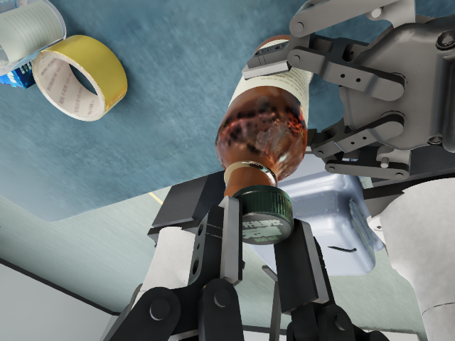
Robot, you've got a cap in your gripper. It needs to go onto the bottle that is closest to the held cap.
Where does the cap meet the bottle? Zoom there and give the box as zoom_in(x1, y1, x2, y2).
zoom_in(200, 140, 330, 270)
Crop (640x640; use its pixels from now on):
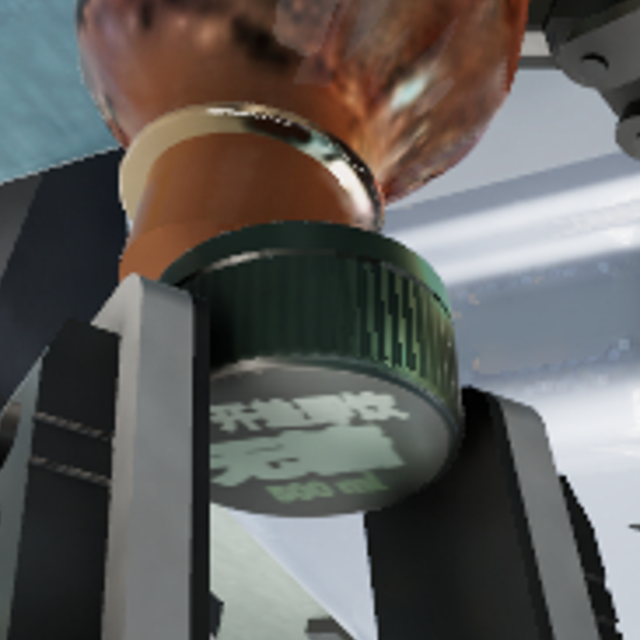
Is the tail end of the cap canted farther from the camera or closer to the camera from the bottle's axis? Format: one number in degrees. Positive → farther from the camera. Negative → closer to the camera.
0
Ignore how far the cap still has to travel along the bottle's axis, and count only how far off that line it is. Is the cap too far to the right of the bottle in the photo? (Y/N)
Y
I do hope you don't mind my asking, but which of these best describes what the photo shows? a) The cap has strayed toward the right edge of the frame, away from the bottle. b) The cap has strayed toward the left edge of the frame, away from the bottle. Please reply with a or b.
a
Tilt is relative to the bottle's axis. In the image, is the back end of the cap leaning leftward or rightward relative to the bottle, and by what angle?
Rightward, 10°
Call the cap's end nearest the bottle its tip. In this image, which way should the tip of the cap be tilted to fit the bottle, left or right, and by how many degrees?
Right, 10 degrees
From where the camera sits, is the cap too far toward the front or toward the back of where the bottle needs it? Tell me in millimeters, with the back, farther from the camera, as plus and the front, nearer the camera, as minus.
-11 mm
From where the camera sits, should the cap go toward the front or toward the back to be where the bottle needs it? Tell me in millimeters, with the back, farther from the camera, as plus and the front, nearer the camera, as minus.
+11 mm
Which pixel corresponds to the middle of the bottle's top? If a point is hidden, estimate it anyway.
(224, 295)
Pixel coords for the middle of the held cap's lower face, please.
(296, 313)
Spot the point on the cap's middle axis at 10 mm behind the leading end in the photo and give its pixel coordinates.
(300, 397)
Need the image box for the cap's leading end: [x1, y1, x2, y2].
[148, 218, 449, 392]
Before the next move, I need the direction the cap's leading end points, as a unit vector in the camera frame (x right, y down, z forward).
[0.06, -0.73, 0.68]
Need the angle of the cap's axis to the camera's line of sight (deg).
55
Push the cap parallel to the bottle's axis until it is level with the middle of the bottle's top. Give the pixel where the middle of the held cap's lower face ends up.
(308, 252)
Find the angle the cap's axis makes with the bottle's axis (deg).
10
